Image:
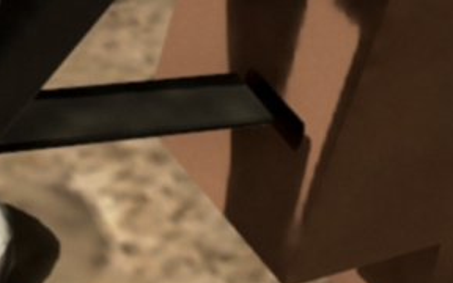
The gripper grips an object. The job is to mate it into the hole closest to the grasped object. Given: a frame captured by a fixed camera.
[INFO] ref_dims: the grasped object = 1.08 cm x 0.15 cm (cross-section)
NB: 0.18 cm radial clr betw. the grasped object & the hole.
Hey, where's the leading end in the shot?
[254, 98]
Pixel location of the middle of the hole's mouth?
[273, 108]
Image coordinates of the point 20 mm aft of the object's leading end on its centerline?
[128, 110]
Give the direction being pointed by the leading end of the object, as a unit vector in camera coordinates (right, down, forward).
[0.82, -0.14, 0.56]
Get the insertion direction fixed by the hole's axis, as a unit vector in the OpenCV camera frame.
[0.78, -0.24, 0.57]
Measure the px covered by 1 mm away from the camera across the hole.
4.2
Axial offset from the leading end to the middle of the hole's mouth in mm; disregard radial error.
6.8 mm
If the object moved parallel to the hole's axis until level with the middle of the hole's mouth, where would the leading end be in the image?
[293, 89]
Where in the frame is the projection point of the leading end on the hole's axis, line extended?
[234, 116]
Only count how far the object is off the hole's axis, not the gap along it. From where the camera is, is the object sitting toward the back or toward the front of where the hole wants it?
front
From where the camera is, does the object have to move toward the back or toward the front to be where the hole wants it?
back
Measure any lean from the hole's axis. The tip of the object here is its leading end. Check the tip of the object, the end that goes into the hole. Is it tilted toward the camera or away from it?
Toward the camera
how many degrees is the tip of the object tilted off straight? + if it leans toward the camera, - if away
+1.7°
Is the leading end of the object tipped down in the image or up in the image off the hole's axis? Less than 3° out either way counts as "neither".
down
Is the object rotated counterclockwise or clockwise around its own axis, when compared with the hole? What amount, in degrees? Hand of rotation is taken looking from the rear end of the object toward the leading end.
2.3° counterclockwise
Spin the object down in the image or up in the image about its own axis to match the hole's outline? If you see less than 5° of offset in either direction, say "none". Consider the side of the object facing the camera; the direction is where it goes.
none
